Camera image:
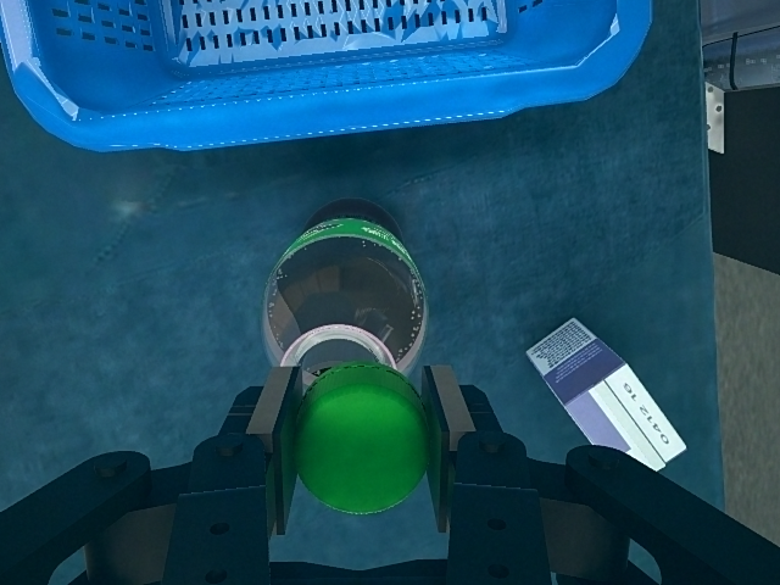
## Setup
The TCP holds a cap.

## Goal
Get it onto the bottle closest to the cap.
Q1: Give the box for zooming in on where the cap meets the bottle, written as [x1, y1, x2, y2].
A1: [250, 250, 540, 540]
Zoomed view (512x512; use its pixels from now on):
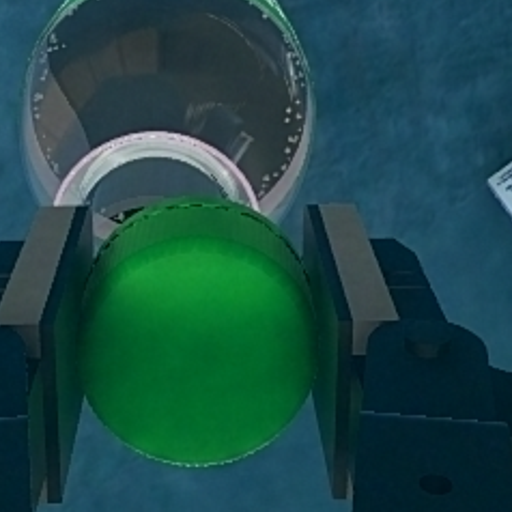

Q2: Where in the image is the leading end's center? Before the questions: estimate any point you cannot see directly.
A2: (197, 304)

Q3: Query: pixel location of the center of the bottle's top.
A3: (151, 278)

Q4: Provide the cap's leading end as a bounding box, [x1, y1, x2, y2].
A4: [83, 195, 310, 409]

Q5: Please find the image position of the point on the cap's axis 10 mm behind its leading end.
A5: (197, 335)

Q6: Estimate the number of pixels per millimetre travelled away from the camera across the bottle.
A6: 6.5

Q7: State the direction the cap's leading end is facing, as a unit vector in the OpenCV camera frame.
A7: [-0.05, -0.19, 0.98]

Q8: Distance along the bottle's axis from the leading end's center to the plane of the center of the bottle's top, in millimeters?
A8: 9 mm

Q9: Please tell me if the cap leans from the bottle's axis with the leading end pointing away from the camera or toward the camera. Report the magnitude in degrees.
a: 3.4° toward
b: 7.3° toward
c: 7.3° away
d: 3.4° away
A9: d

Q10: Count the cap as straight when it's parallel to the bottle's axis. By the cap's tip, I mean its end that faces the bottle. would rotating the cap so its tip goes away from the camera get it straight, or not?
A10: no

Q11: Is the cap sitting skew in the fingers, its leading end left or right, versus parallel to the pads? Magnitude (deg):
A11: 0.6° left
